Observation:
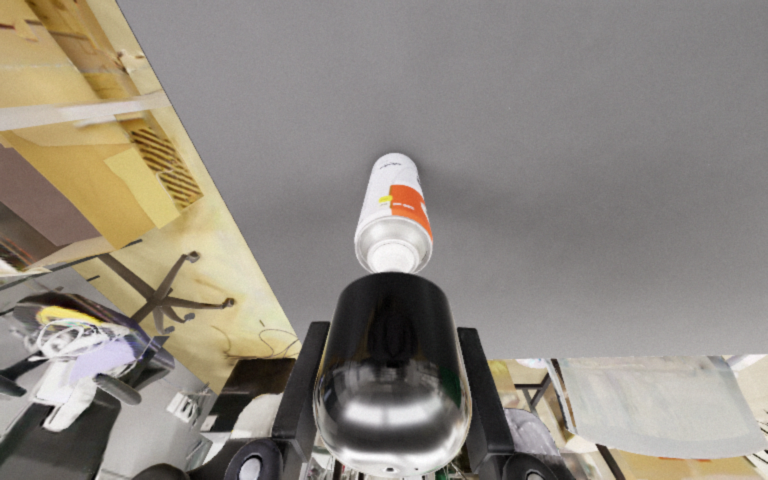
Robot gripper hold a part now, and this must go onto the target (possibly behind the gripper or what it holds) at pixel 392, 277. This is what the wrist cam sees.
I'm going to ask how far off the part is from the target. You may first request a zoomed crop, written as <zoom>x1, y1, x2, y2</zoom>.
<zoom>240, 240, 480, 480</zoom>
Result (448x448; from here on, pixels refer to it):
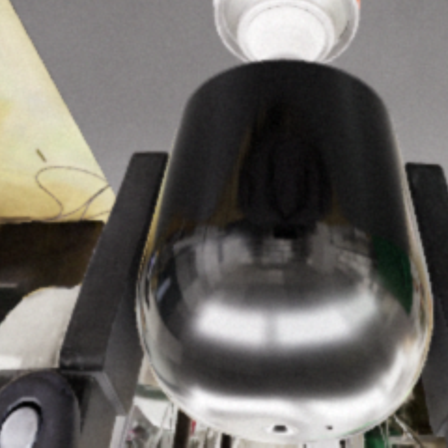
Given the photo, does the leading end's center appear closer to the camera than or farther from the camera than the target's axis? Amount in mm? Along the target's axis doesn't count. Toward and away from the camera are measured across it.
Closer, 2.9 mm
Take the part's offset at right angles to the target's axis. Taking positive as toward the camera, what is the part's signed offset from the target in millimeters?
+2.9 mm
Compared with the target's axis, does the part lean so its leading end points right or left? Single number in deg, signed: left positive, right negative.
0
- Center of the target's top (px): [285, 69]
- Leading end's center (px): [285, 137]
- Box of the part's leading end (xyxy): [179, 58, 394, 196]
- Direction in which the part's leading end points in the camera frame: [0.05, -0.57, 0.82]
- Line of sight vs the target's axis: 44°
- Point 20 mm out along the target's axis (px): [284, 122]
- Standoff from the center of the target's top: 26.9 mm
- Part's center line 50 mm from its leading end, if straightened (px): [281, 407]
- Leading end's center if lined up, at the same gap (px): [283, 144]
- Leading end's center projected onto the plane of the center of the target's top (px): [286, 62]
